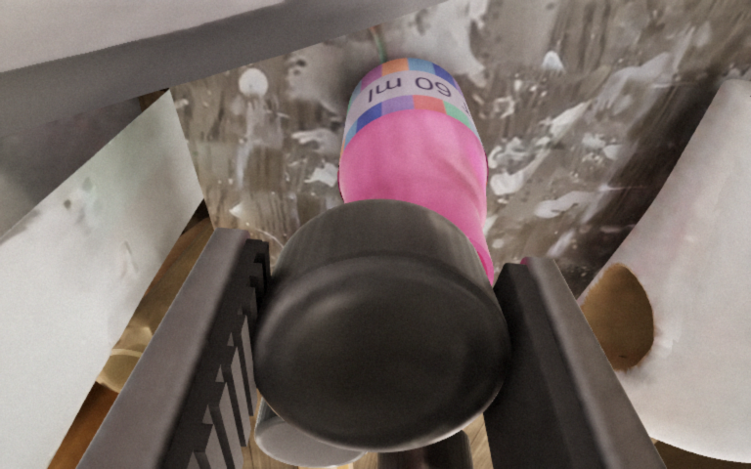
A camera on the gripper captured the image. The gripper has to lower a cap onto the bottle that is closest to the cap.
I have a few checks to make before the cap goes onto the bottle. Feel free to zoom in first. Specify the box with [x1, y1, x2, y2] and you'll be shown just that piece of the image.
[260, 30, 690, 460]
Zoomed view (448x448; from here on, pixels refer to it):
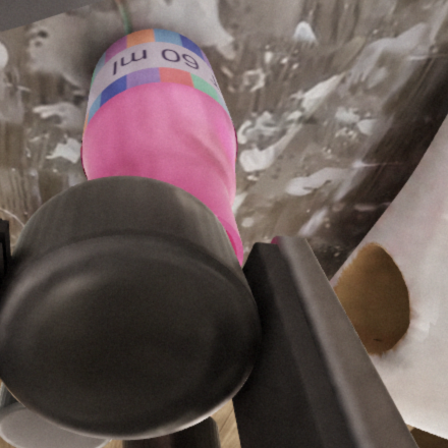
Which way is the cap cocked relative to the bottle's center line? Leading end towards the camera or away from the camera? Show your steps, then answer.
Leading end at (123, 275)
10 mm back along its center line: (124, 317)
If it were straight, that would be at (122, 327)
The difference has a component of 8.6 px towards the camera
At about 4.29 px/mm, that's 8.6 / 4.29 = 2.0 mm
Its rear end leans asin(2.0 / 10) = 12° that way, so its leading end points away from the camera
Final answer: Away
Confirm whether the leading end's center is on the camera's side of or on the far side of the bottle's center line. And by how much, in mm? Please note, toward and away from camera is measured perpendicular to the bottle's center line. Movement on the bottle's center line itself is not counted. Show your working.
Leading end at (123, 275), bottle at (169, 262)
Gap along the axis ≈ 10.6 mm
Pushed straight on, it lands at (123, 232)
Its miss has a component of 32.1 px towards the camera
Scale that way ≈ 3.86 px/mm
Offset = 32.1 / 3.86 = 8.3 mm
Final answer: Camera's side, 8.3 mm
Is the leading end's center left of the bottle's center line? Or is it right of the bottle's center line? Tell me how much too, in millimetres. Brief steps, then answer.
Leading end at (123, 275), bottle at (169, 262)
Gap along the axis ≈ 10.6 mm
Pushed straight on, it lands at (123, 232)
Its miss has a component of 44.0 px left
Scale that way ≈ 5.37 px/mm
Offset = 44.0 / 5.37 = 8.2 mm
Final answer: Left, 8.2 mm
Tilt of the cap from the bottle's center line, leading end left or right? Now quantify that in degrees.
Left, 2°
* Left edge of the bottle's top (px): (95, 265)
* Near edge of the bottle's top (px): (169, 204)
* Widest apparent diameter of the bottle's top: 148 px
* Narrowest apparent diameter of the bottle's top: 103 px
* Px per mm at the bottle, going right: 5.2
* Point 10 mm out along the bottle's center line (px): (173, 303)
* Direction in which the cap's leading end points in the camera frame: [-0.01, -0.46, 0.89]
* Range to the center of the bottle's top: 8.5 cm
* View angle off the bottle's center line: 46°
